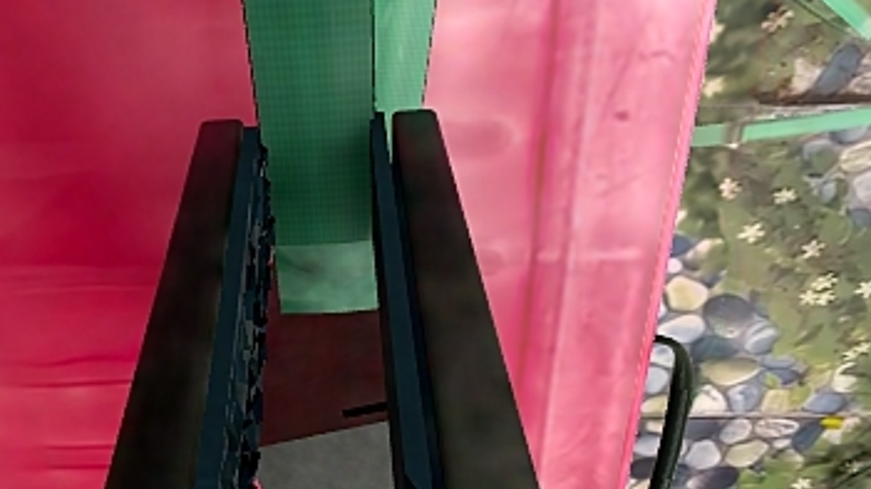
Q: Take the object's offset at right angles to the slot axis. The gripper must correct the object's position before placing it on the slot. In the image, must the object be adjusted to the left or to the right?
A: To the right
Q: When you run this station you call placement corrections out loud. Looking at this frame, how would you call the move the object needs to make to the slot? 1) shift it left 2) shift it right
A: 2
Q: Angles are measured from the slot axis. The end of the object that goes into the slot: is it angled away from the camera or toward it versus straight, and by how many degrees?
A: Away from the camera, 10°
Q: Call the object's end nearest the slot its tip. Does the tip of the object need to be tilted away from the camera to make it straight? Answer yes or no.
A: no
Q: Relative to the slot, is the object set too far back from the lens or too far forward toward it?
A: Too far forward toward the lens, 3 mm.
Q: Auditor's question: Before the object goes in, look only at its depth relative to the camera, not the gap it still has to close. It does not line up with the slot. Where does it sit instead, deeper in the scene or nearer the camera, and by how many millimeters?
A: Nearer the camera, 3 mm
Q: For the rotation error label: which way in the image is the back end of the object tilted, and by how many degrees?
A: Right, 12°
